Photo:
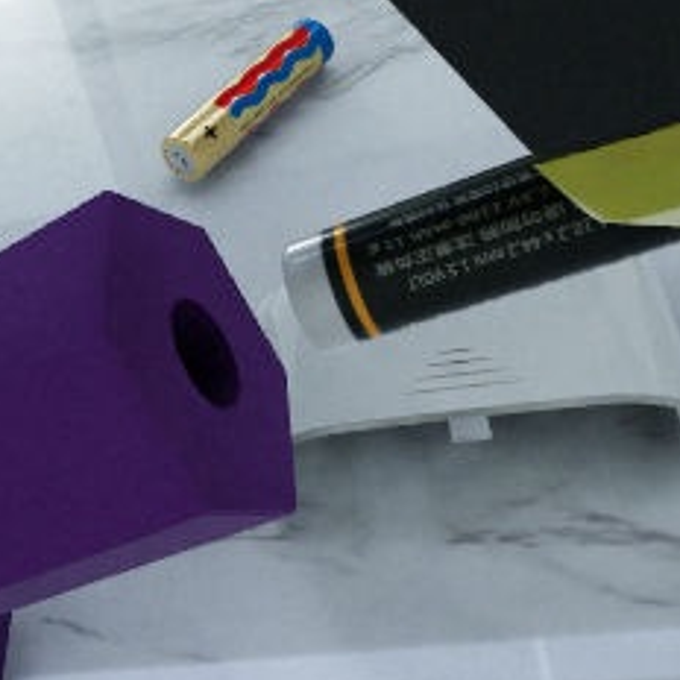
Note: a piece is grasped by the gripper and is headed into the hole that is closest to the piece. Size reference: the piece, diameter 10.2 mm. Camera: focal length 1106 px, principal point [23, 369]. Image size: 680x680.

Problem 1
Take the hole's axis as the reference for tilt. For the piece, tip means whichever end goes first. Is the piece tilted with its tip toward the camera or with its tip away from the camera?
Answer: It's tilted 5.0° with its tip toward the camera.
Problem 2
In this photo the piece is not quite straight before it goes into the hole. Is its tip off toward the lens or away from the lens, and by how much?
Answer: Toward the lens, 5.0°
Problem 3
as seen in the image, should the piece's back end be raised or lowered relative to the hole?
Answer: it should be raised.
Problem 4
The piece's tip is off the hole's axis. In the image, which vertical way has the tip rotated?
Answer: Up
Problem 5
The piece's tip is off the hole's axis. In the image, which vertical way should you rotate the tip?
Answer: Down
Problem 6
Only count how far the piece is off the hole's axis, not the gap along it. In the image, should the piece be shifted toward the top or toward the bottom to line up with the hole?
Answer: Toward the bottom
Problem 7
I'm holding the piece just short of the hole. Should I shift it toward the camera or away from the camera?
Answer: I should shift it away from the camera.
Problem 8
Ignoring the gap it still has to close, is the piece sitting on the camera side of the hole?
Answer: Yes
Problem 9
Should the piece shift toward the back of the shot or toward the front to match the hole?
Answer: Toward the back
